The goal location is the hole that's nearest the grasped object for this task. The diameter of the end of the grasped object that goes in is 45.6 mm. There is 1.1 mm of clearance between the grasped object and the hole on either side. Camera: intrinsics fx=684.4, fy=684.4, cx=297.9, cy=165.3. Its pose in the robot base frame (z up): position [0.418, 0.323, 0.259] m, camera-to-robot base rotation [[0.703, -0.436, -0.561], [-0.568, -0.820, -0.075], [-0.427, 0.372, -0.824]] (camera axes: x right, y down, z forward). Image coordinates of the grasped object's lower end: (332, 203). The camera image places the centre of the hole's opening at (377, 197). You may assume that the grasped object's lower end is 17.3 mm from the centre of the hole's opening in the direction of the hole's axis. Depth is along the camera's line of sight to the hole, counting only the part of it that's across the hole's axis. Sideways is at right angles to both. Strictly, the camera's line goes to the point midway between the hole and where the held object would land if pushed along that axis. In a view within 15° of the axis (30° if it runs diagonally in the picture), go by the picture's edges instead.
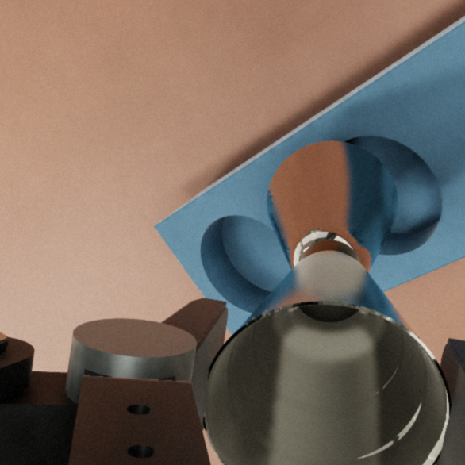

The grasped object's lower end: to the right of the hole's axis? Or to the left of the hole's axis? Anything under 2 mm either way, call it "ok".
Left
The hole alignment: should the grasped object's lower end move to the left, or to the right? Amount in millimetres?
11 mm right
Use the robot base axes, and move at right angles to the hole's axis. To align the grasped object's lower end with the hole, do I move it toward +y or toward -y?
-y
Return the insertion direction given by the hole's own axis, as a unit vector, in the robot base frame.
[0.00, 0.00, -1.00]
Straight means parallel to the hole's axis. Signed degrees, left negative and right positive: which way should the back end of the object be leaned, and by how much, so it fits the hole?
-13°
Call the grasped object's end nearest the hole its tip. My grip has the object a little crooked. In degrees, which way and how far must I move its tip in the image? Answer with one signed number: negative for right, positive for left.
-13°
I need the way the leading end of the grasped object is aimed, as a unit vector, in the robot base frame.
[-0.37, 0.13, -0.92]
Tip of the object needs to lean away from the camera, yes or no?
No
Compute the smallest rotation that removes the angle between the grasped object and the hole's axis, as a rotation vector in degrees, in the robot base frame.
[-7, -22, 0]
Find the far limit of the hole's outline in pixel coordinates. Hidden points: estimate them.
(342, 236)
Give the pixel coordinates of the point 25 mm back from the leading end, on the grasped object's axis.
(331, 230)
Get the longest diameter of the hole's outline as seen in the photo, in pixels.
131
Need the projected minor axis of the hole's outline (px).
111
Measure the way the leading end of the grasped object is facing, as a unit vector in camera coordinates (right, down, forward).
[0.06, -0.28, 0.96]
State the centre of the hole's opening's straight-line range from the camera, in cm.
25.3 cm
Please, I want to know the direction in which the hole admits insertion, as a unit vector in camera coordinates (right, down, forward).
[0.43, -0.37, 0.82]
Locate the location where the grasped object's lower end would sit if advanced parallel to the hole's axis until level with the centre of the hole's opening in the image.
(350, 184)
